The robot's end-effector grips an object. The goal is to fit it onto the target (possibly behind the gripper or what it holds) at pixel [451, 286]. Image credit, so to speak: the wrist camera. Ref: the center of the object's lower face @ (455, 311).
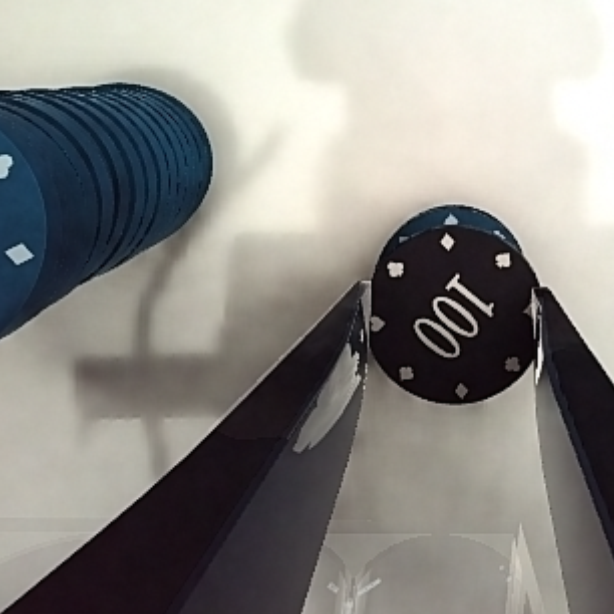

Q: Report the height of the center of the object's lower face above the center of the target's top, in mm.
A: 15
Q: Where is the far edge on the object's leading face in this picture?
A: (468, 395)
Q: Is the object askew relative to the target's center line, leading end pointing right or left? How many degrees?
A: 7.8° right
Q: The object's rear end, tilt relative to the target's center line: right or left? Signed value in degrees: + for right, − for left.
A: -7.8
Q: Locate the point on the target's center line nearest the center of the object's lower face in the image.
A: (454, 307)
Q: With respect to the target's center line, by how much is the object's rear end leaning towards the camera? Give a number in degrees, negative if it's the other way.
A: -3.2
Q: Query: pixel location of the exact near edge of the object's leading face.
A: (442, 225)
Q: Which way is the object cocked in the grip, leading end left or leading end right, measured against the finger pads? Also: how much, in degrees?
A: Unclear from this view: somewhere between 25.0° left and 9.0° right. I'd look again from closer, or from another side.
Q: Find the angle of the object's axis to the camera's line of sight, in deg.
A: 23.6
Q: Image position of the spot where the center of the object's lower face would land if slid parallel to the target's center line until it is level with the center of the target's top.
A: (452, 290)
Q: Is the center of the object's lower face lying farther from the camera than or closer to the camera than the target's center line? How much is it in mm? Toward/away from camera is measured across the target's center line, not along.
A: 1 mm farther
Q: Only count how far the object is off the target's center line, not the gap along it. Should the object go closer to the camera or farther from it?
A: Closer
